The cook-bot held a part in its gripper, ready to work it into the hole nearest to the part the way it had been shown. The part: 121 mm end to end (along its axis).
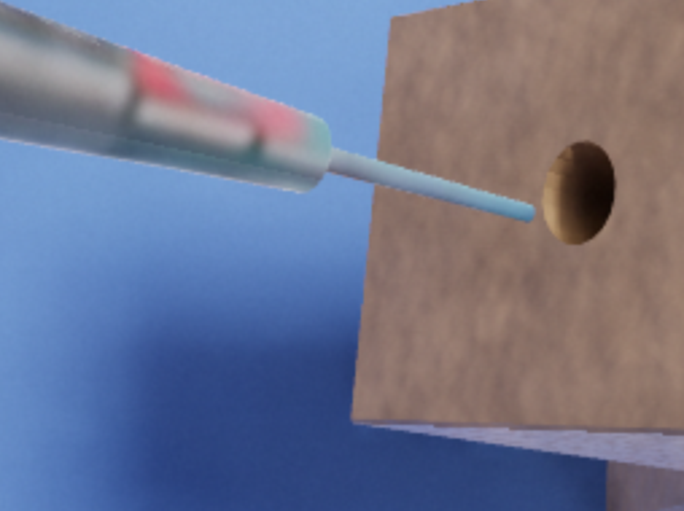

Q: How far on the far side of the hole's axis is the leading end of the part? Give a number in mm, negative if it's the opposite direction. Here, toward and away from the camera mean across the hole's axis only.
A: 2

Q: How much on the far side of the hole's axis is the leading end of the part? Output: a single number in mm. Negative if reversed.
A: 2

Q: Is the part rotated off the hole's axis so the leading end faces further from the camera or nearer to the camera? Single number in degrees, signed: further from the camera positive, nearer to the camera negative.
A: 0.4
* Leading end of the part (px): (528, 213)
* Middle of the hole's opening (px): (579, 192)
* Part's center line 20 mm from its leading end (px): (298, 152)
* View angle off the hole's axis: 44.7°
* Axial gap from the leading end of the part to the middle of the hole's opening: 2 mm
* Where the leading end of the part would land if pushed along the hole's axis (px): (552, 219)
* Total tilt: 0.8°
